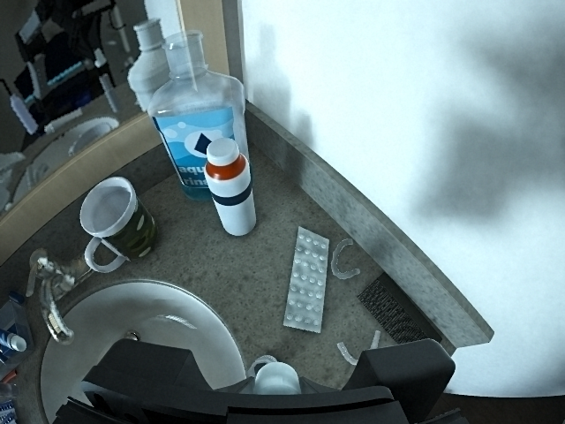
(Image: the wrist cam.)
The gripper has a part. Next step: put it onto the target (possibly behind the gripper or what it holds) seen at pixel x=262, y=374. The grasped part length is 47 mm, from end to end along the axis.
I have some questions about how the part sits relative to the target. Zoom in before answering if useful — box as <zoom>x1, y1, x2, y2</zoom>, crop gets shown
<zoom>220, 314, 330, 424</zoom>
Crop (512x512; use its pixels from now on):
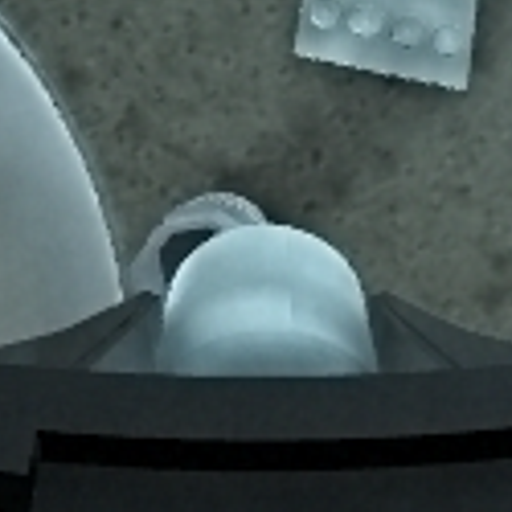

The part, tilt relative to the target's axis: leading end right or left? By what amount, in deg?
0°

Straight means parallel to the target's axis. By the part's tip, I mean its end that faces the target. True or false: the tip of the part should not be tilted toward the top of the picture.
True

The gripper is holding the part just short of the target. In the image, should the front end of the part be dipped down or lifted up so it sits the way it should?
down
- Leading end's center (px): x=265, y=305
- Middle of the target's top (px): x=196, y=281
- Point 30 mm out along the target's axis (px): x=185, y=300
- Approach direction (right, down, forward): [-0.02, 0.52, 0.85]
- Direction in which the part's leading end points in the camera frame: [-0.02, 0.29, 0.96]
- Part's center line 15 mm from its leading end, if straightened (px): x=265, y=317
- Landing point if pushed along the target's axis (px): x=265, y=285
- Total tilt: 15°
